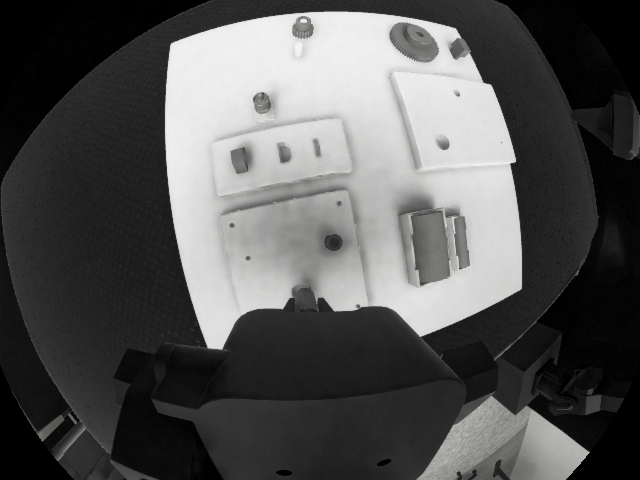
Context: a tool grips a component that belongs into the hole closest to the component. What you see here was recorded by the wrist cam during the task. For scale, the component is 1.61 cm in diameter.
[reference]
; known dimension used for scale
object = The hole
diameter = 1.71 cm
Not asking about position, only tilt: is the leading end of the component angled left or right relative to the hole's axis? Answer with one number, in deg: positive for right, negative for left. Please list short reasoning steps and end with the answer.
Leading end at (304, 296)
30 mm back along its center line: (306, 309)
If it were straight, that would be at (306, 309)
The difference has a component of 0.0 px left
At about 1.42 px/mm, that's 0.0 / 1.42 = 0.0 mm
Its rear end leans asin(0.0 / 30) = 0° that way
Answer: 0
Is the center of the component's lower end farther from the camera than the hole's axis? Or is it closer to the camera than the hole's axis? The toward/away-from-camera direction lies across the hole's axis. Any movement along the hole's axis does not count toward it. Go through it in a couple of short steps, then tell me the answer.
Leading end at (304, 296), hole at (301, 292)
Gap along the axis ≈ 3.3 mm
Pushed straight in, it lands at (304, 295)
Its miss has a component of 3.4 px farther from the camera
Scale that way ≈ 1.14 px/mm
Offset = 3.4 / 1.14 = 3.0 mm
Answer: Farther
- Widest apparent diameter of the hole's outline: 21 px
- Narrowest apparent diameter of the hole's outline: 20 px
